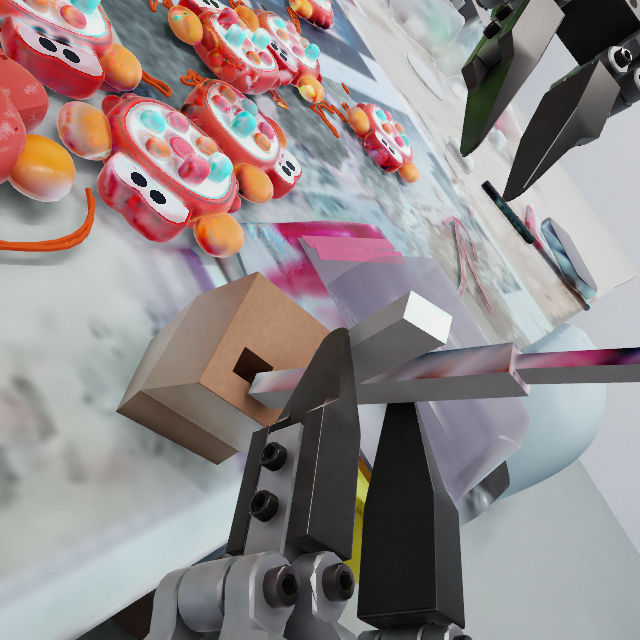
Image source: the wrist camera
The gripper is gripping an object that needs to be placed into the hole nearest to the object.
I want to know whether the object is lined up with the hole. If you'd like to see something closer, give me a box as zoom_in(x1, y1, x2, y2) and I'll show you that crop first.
zoom_in(180, 330, 320, 470)
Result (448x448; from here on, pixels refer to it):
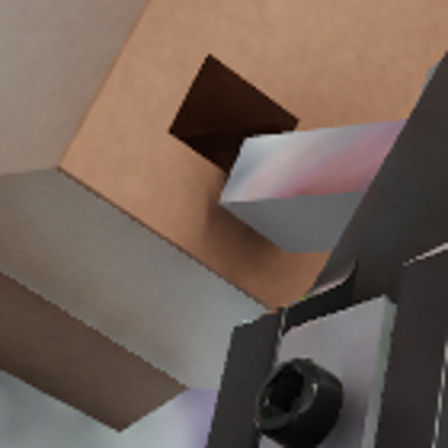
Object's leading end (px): (266, 196)
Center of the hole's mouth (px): (235, 125)
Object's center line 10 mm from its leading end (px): (329, 191)
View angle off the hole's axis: 32°
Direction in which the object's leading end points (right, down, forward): [-0.73, 0.13, 0.67]
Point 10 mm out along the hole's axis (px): (286, 118)
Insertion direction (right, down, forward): [-0.63, 0.15, 0.76]
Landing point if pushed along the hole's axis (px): (252, 197)
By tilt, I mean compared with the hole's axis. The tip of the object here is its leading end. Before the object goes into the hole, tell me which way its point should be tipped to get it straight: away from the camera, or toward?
Away
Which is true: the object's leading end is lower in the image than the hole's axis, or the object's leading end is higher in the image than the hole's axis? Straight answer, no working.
Lower
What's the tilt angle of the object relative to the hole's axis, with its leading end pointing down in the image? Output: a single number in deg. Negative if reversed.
-1
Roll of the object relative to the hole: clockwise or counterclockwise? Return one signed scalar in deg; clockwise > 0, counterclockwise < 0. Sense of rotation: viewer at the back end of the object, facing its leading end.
-1
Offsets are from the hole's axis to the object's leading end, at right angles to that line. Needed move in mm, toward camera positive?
1.2 mm
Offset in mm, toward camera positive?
-1.2 mm
